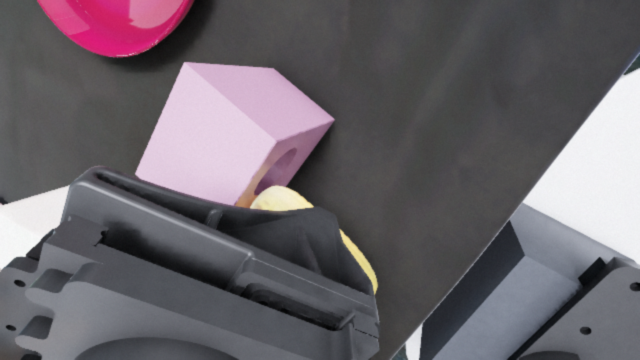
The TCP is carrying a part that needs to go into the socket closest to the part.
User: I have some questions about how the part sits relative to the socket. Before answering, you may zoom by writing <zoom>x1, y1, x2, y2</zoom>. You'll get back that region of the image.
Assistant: <zoom>140, 110, 300, 270</zoom>
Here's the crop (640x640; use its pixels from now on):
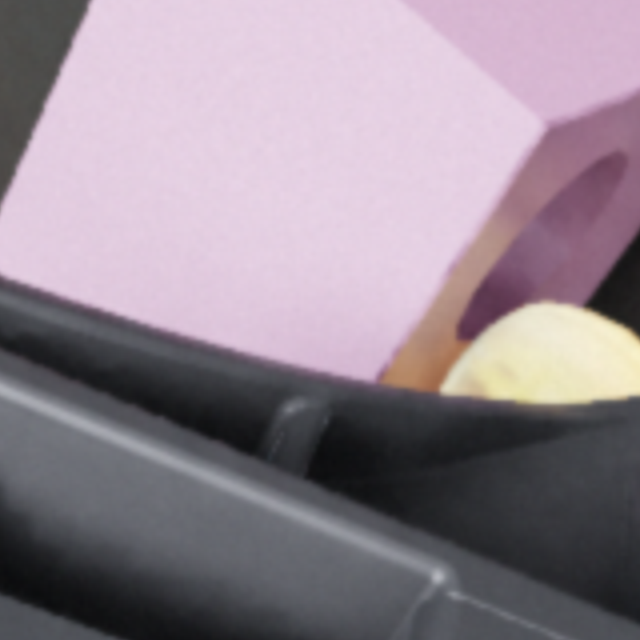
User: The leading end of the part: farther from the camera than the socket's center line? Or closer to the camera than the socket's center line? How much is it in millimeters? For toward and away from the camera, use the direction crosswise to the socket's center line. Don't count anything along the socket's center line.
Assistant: Hard to tell from this view: somewhere between 6.0 mm closer and 6.0 mm farther. A closer look or another angle would help.
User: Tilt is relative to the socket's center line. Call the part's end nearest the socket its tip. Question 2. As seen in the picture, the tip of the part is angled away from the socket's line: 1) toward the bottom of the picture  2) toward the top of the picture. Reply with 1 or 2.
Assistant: 1
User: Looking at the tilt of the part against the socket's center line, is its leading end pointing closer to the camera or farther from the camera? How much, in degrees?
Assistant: farther, 0.7°
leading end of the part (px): (468, 352)
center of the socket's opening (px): (544, 247)
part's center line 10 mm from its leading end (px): (521, 396)
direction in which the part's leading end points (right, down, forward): [-0.77, -0.63, 0.09]
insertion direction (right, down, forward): [-0.76, -0.65, 0.08]
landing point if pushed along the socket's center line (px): (454, 340)
